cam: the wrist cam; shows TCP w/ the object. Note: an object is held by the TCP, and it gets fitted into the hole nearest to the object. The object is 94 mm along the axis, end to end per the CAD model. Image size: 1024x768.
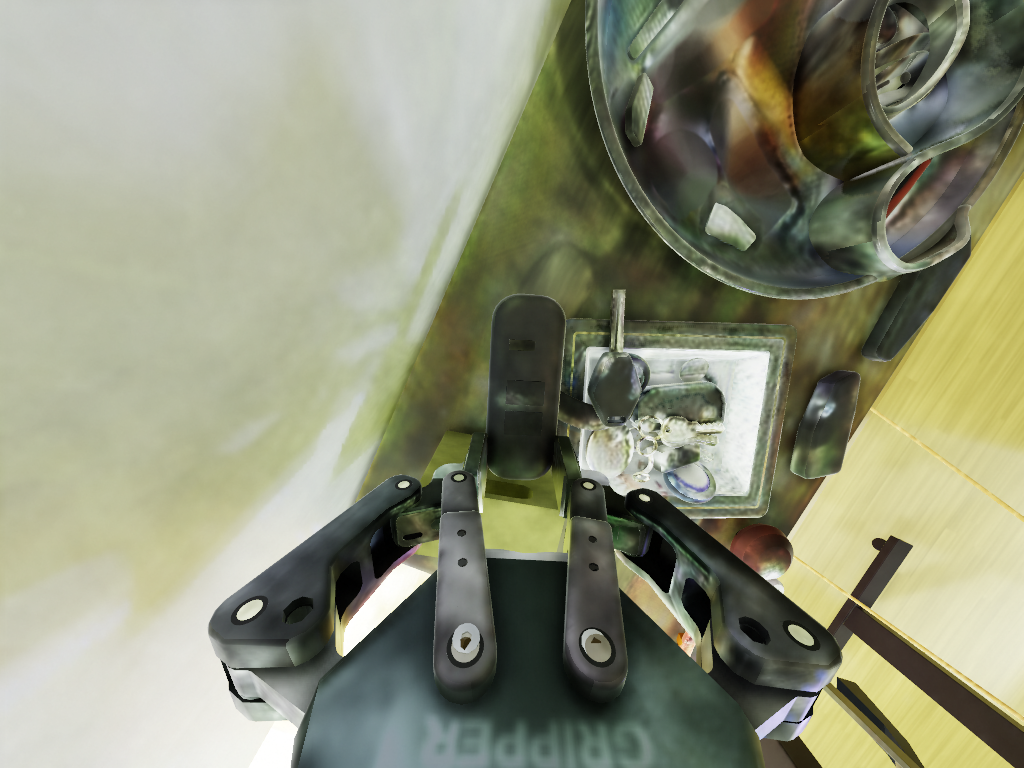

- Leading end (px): [518, 478]
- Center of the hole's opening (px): [498, 487]
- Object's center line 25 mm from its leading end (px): [521, 432]
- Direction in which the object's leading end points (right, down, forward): [-0.06, 0.99, 0.15]
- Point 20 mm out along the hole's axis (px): [505, 452]
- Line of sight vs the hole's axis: 63 deg
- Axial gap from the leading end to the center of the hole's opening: 7.3 mm
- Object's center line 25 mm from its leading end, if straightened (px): [528, 433]
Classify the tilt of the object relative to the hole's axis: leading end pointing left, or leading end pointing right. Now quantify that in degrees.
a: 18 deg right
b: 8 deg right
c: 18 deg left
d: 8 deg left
b
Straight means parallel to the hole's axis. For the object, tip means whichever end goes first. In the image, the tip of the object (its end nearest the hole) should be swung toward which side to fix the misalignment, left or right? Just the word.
left
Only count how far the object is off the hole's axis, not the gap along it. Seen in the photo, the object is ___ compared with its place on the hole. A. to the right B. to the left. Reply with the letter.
A
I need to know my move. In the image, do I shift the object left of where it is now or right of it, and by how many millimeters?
Left of it, 9.1 mm
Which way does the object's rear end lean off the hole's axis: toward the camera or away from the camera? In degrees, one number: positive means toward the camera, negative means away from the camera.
1
